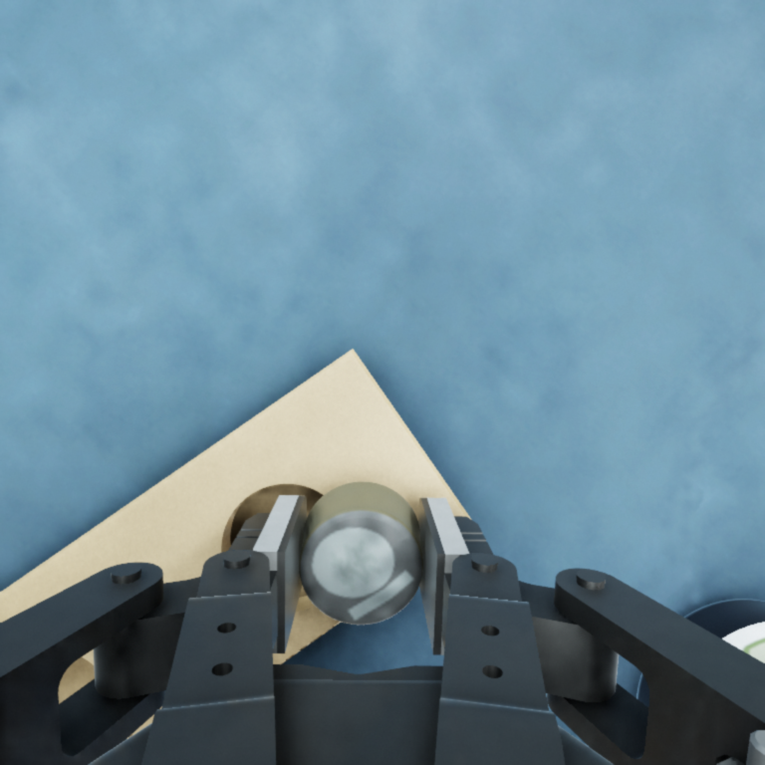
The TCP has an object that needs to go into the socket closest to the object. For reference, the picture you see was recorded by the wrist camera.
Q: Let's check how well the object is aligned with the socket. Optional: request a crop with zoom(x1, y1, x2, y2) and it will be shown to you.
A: zoom(110, 310, 550, 750)
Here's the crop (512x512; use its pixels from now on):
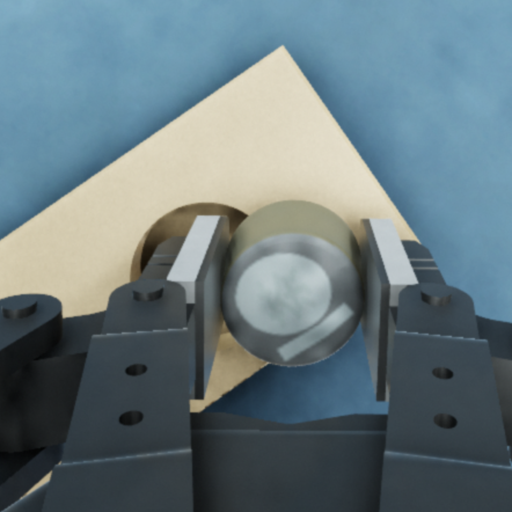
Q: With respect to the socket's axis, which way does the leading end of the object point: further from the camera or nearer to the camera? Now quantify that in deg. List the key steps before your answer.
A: If it were straight, the object would be seen about 15° from end-on
It's seen about 24° from end-on
Its back end leans 24 - 15 = 9° further from the camera, so its leading end points nearer to the camera
Answer: Nearer, 9 degrees
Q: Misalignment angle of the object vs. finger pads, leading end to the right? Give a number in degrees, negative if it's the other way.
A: 0
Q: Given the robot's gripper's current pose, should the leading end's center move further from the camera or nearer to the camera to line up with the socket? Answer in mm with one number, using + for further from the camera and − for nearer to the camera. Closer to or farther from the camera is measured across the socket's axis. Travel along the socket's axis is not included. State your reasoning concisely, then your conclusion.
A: Leading end at (293, 264), socket at (205, 277)
Gap along the axis ≈ 5.0 mm
Pushed straight in, it lands at (293, 259)
Its miss has a component of 36.6 px nearer to the camera
Scale that way ≈ 4.31 px/mm
Offset = 36.6 / 4.31 = 8.5 mm
Answer: 8.5
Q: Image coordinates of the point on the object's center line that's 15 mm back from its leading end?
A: (293, 295)
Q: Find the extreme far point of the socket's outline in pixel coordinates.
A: (188, 350)
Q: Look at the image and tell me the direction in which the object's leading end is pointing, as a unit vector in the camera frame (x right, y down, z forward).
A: [-0.03, -0.16, 0.99]
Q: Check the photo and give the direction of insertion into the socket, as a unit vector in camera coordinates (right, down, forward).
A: [-0.04, 0.00, 1.00]
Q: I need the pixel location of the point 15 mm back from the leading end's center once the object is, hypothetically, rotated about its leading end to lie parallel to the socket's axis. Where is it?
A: (293, 283)
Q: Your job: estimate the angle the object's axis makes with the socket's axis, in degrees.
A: 9 degrees
